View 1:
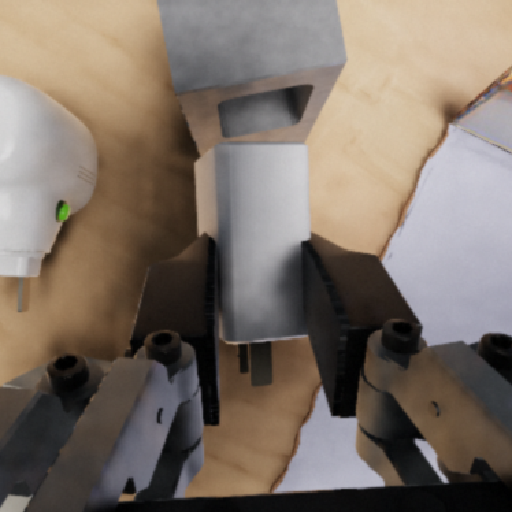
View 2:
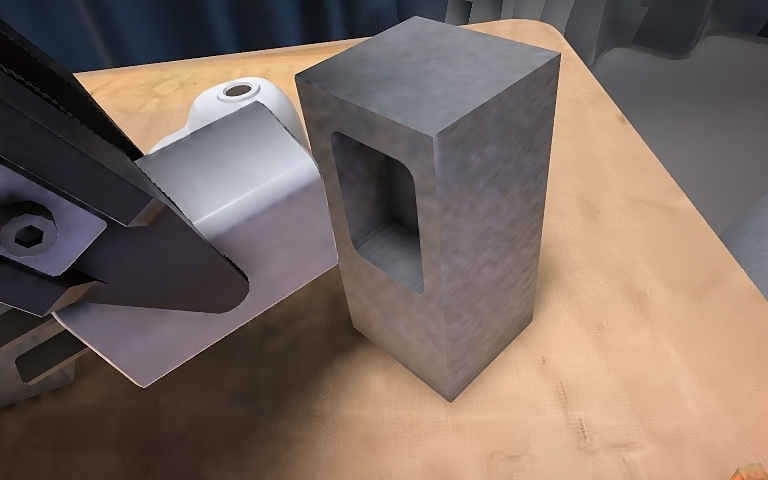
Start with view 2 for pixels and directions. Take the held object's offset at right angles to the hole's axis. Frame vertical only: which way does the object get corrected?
Toward the bottom

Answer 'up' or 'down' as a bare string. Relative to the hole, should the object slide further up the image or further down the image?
down

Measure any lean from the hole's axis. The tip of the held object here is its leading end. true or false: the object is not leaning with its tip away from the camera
true

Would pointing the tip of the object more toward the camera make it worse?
Yes
